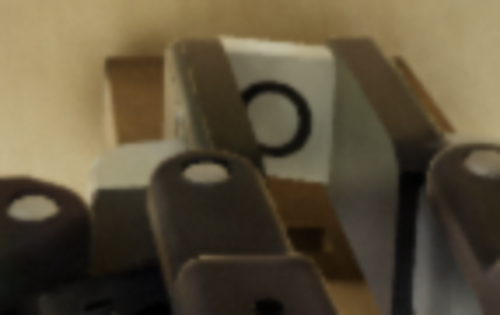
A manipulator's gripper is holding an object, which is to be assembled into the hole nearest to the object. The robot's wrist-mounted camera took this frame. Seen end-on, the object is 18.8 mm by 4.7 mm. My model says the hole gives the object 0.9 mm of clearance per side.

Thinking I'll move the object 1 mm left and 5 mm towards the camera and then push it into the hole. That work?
No. Roll the object 17° counterclockwise, as seen from its back end. Then make that move, and slide it straight in.
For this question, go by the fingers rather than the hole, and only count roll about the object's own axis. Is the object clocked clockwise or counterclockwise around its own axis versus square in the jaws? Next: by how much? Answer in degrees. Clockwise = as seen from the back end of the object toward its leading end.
Clockwise, 17°
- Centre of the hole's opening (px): (256, 239)
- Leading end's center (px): (270, 170)
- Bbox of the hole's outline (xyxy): [180, 227, 335, 252]
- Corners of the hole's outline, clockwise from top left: (180, 227), (324, 227), (335, 252), (185, 252)
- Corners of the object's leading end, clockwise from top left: (207, 154), (339, 171), (336, 187), (201, 169)
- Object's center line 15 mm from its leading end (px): (274, 72)
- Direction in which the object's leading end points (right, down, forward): [0.01, 0.95, 0.30]
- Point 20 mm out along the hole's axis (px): (264, 109)
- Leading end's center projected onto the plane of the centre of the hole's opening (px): (266, 223)
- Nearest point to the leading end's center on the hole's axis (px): (259, 185)
